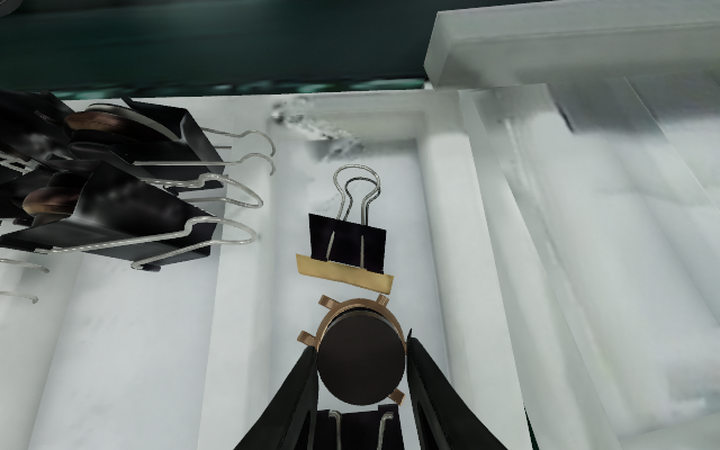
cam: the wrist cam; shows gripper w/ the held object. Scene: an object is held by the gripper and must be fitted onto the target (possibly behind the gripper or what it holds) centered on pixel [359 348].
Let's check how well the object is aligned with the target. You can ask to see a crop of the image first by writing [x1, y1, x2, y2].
[260, 240, 430, 410]
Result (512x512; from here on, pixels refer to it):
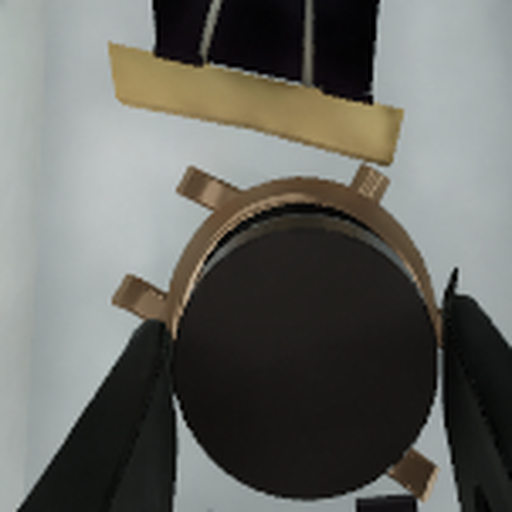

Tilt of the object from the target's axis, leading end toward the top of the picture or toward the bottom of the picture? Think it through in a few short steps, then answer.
Leading end at (305, 337)
10 mm back along its center line: (305, 377)
If it were straight, that would be at (306, 356)
The difference has a component of 22.5 px toward the bottom of the picture
At about 9.08 px/mm, that's 22.5 / 9.08 = 2.5 mm
Its tail end leans asin(2.5 / 10) = 14° that way, so its leading end points toward the top of the picture
So: Up

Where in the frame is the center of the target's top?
(301, 326)

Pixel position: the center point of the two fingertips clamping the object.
(307, 339)

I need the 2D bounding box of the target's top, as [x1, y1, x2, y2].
[169, 185, 434, 481]

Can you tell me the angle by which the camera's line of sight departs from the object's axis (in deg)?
26

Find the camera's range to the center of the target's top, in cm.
11.7 cm

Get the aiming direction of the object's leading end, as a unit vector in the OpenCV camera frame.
[0.01, 0.04, 1.00]

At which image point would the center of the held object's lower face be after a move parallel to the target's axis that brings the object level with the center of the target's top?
(305, 327)

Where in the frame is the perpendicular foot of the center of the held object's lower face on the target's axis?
(301, 336)
